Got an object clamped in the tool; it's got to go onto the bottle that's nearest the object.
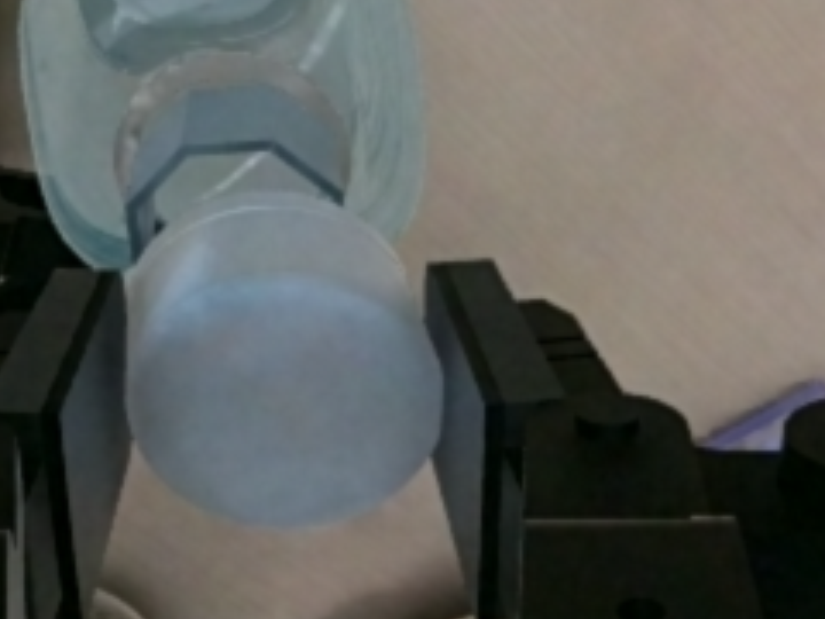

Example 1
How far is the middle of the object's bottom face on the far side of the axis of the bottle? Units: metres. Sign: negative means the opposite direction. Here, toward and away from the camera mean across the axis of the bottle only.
+0.0038
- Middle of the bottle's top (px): x=236, y=240
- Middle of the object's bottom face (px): x=269, y=316
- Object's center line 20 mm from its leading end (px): x=268, y=419
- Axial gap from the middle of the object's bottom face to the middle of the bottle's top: 0.0110 m
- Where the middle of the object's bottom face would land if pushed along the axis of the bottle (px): x=269, y=267
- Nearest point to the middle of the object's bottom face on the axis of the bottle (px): x=234, y=288
